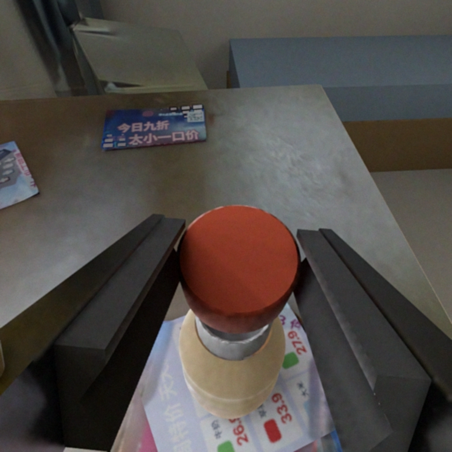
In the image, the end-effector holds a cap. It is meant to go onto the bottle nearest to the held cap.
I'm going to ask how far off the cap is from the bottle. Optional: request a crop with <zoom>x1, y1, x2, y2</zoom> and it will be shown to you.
<zoom>110, 190, 310, 390</zoom>
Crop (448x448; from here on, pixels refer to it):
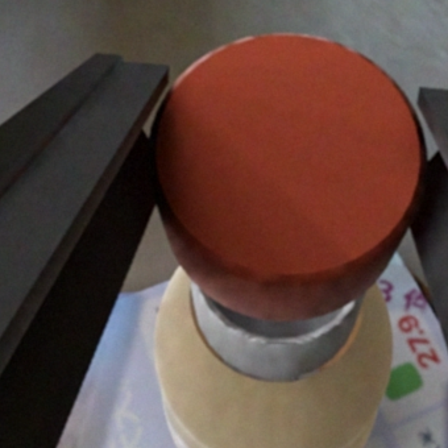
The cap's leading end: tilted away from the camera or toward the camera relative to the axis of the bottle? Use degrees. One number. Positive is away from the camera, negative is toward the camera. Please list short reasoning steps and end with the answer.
Leading end at [282, 196]
20 mm back along its center line: [287, 143]
If it were straight, that would be at [288, 126]
The difference has a component of 15.5 px toward the camera
At about 5.82 px/mm, that's 15.5 / 5.82 = 2.7 mm
Its upper end leans asin(2.7 / 20) = 8° that way, so its leading end points away from the camera
Final answer: 8
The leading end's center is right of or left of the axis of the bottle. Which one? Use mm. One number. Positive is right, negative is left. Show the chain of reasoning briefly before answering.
Leading end at [282, 196], bottle at [279, 257]
Gap along the axis ≈ 27.7 mm
Pushed straight on, it lands at [277, 267]
Its miss has a component of 1.3 px left
Scale that way ≈ 5.08 px/mm
Offset = 1.3 / 5.08 = 0.3 mm
Final answer: -0.3
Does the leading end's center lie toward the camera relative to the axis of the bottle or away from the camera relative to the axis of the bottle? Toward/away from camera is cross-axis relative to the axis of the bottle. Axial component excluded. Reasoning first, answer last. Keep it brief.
Leading end at [282, 196], bottle at [279, 257]
Gap along the axis ≈ 27.7 mm
Pushed straight on, it lands at [277, 267]
Its miss has a component of 10.0 px toward the camera
Scale that way ≈ 4.77 px/mm
Offset = 10.0 / 4.77 = 2.1 mm
Final answer: Toward
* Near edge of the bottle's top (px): [272, 350]
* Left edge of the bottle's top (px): [188, 248]
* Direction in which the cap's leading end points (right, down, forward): [-0.01, 0.52, 0.85]
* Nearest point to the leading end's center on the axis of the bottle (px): [285, 185]
